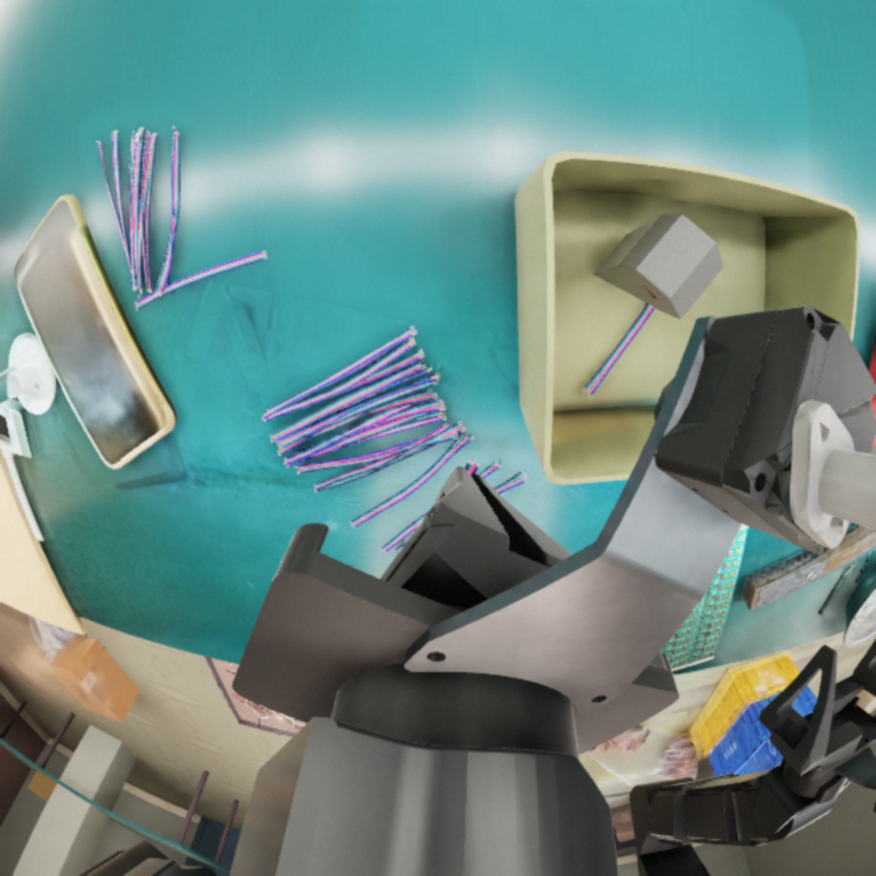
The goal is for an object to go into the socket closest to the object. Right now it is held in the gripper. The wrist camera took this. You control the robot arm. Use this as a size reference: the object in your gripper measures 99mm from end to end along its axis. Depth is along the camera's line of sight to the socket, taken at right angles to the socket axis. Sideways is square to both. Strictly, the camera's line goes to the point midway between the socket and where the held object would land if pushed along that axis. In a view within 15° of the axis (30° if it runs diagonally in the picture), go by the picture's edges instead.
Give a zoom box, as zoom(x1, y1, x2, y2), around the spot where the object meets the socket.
zoom(370, 190, 710, 530)
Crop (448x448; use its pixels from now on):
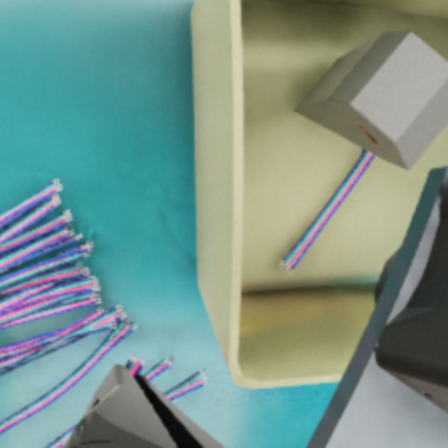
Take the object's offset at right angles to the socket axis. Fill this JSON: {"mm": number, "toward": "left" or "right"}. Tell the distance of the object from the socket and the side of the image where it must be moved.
{"mm": 6.7, "toward": "right"}
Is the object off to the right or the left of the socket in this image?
The left
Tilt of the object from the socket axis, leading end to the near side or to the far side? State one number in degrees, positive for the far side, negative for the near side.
7
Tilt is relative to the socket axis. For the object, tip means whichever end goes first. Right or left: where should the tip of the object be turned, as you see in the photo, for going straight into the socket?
right
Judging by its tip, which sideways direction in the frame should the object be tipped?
Right
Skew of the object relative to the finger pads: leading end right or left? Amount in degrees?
Unclear from this view: probably between 9 degrees left and 24 degrees right. A closer look or another angle would help.
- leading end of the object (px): (139, 357)
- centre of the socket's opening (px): (368, 134)
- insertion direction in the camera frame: [0.61, -0.71, -0.35]
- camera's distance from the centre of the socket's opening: 16.8 cm
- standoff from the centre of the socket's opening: 94.6 mm
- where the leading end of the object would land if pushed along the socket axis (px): (350, 117)
